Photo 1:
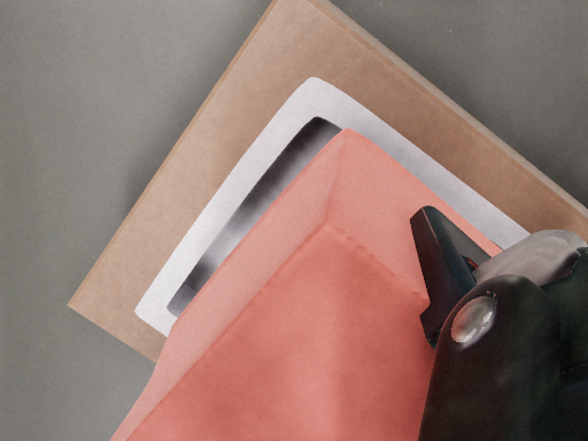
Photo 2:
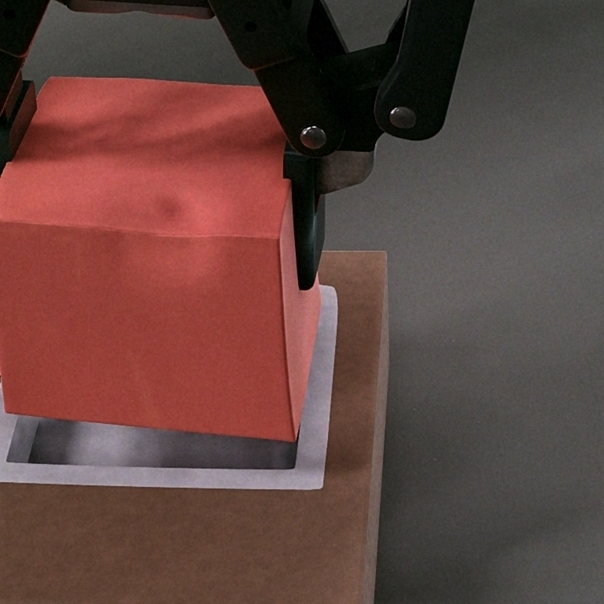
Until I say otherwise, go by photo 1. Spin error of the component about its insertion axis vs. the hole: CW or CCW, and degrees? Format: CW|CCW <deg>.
CW 2.5
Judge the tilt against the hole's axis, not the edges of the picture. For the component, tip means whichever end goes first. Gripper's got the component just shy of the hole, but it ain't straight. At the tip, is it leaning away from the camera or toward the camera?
Away
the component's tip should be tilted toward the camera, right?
yes
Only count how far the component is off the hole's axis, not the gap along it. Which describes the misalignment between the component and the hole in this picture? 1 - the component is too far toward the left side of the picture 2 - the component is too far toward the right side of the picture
2
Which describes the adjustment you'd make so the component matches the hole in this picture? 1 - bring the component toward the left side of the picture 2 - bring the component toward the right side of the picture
1
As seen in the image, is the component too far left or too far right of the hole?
Too far right
